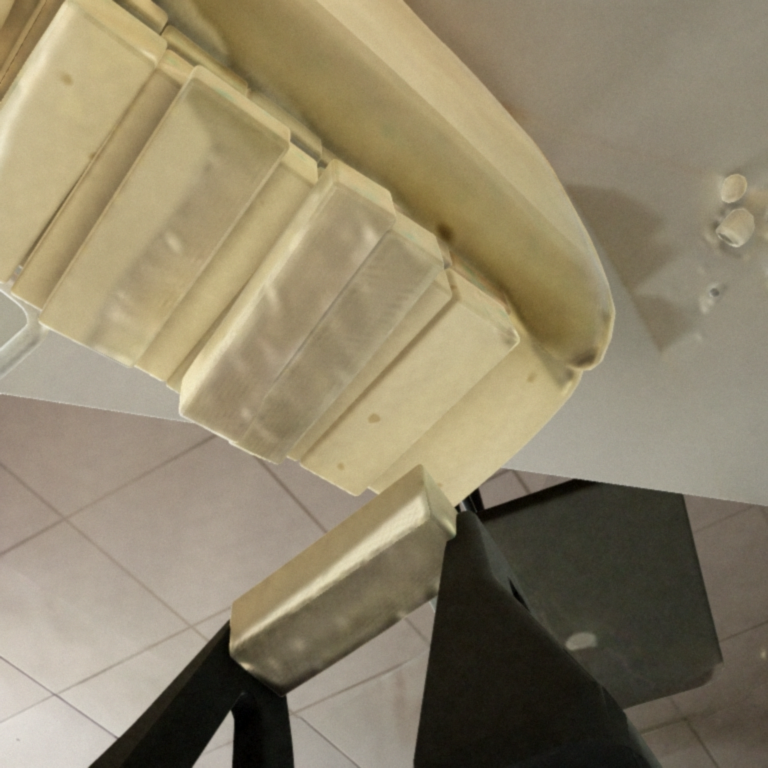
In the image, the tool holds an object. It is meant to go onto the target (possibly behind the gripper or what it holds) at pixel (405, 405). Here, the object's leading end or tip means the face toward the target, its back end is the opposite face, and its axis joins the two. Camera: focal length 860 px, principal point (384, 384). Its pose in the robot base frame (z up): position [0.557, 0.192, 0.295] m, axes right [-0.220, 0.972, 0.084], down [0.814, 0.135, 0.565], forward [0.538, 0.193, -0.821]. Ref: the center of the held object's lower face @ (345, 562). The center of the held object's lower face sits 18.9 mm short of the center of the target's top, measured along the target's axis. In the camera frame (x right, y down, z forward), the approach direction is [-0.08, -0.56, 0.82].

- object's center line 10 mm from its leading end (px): (347, 604)
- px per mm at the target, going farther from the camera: 4.2
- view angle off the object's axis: 47.5°
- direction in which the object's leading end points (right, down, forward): [-0.07, -0.58, 0.81]
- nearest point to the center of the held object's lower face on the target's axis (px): (417, 469)
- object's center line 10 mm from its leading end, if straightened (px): (347, 603)

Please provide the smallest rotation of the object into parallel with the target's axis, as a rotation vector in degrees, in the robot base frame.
[0, -1, 0]

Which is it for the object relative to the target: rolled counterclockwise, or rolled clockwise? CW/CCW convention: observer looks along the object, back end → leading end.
clockwise

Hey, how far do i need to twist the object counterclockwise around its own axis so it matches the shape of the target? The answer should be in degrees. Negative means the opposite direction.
6.6

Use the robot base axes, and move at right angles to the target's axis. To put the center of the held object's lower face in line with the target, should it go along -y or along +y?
+y

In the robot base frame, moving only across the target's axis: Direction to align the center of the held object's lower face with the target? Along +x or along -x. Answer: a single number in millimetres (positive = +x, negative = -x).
-23.9

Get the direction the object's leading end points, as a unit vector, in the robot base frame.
[-0.03, 0.01, -1.00]

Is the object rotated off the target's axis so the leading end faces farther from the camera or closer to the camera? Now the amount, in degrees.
1.3° closer

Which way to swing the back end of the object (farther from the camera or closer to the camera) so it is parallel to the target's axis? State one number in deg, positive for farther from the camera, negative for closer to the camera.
-1.3

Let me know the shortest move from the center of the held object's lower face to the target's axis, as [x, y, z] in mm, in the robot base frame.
[-23.9, 8.0, 0.0]

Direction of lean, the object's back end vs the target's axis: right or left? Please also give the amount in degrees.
0.7° left

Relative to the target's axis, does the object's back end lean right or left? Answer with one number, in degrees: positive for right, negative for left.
-0.7

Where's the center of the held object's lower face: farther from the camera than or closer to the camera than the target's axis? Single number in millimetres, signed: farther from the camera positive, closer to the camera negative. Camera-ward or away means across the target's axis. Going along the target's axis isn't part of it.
20.4
